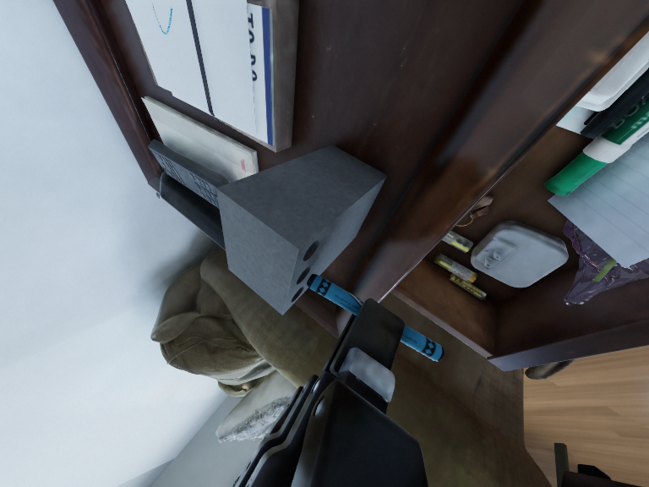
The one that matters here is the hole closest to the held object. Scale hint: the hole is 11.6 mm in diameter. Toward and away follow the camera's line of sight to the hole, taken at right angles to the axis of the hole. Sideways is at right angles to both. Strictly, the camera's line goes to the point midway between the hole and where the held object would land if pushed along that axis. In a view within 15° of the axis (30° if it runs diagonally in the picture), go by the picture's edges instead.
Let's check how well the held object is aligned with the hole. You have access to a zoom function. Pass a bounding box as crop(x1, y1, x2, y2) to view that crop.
crop(270, 240, 370, 340)
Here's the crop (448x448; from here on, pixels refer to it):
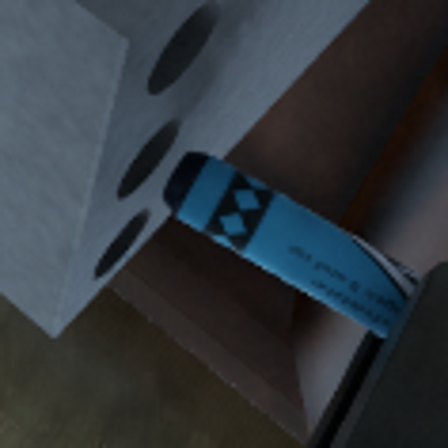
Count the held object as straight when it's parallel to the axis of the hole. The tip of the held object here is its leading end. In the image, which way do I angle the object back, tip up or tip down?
Tip up
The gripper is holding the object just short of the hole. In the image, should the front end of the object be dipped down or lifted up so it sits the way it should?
up
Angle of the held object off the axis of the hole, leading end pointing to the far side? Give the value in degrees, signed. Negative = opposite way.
-9
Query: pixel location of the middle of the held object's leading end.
x=171, y=172
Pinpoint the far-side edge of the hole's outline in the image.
x=158, y=165
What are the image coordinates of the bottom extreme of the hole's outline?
x=118, y=199
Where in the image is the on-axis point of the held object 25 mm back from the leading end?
x=358, y=280
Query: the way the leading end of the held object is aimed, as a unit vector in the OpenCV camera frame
[-0.87, -0.49, 0.06]
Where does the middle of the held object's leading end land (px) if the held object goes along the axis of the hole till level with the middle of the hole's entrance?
x=154, y=159
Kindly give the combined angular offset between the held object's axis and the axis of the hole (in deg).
12°
